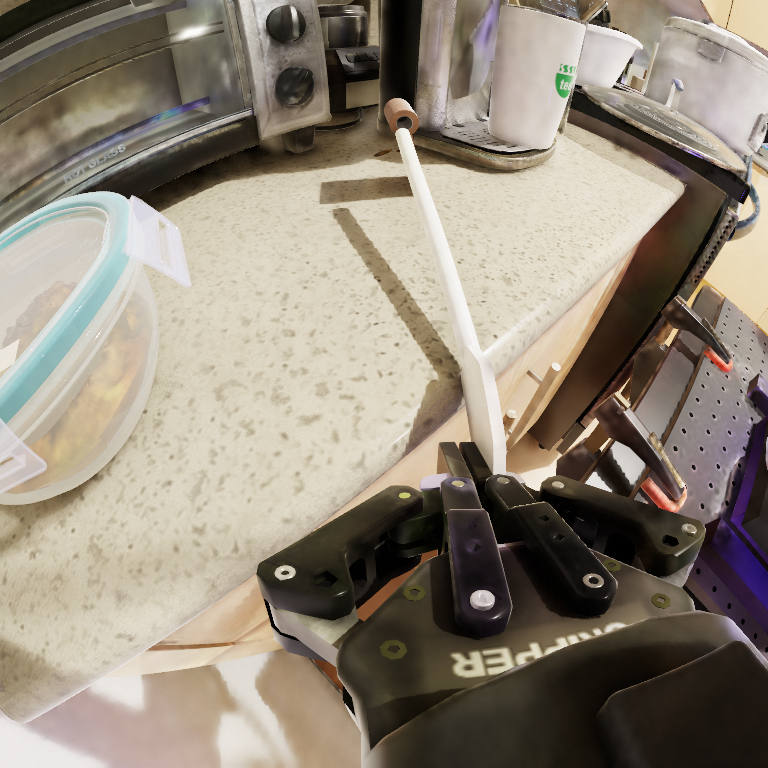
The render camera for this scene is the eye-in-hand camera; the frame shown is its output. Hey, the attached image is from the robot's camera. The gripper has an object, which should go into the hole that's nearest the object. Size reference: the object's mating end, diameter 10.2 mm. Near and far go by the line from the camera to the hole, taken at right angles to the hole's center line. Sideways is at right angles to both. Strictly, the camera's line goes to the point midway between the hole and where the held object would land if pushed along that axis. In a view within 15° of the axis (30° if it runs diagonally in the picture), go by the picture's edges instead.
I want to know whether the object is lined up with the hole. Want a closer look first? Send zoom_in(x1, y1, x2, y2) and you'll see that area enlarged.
zoom_in(360, 70, 460, 170)
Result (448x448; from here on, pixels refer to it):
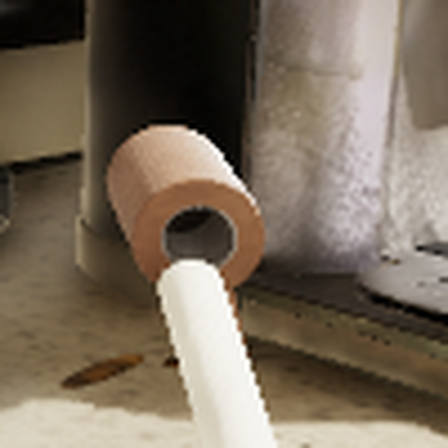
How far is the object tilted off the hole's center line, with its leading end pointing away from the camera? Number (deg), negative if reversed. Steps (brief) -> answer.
Leading end at (188, 280)
30 mm back along its center line: (218, 390)
If it were straight, that would be at (217, 341)
The difference has a component of 48.5 px farther from the camera
At about 6.12 px/mm, that's 48.5 / 6.12 = 7.9 mm
Its tail end leans asin(7.9 / 30) = 15° that way, so its leading end points closer to the camera
Answer: -15
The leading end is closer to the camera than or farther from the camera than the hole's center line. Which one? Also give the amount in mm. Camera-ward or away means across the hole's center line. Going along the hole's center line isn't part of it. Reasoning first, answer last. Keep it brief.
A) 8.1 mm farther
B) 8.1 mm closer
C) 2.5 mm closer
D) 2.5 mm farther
Leading end at (188, 280), hole at (199, 239)
Gap along the axis ≈ 10.0 mm
Pushed straight in, it lands at (179, 262)
Its miss has a component of 13.9 px farther from the camera
Scale that way ≈ 5.55 px/mm
Offset = 13.9 / 5.55 = 2.5 mm
Answer: D
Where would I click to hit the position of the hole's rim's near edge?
(184, 210)
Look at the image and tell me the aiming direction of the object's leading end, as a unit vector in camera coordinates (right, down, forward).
[-0.12, -0.94, 0.31]
